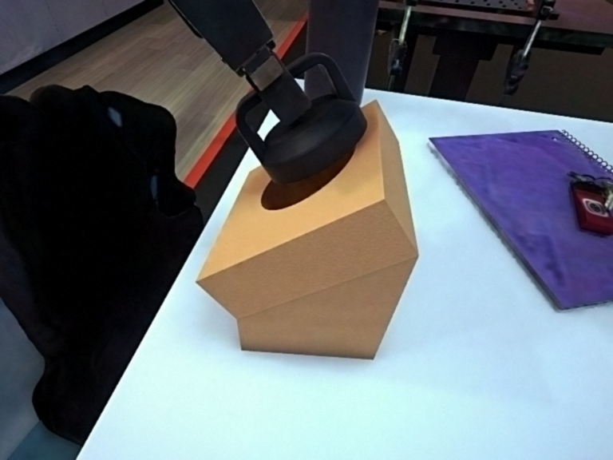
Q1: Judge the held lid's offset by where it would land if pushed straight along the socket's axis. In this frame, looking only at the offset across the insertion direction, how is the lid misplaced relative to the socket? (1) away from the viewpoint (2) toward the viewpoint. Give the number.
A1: 1

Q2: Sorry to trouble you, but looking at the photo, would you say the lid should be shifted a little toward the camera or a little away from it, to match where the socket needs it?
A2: toward

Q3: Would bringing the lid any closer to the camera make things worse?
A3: No

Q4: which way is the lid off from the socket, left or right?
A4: right

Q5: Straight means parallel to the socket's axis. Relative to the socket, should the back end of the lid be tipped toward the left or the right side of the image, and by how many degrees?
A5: Toward the left side, 2 degrees
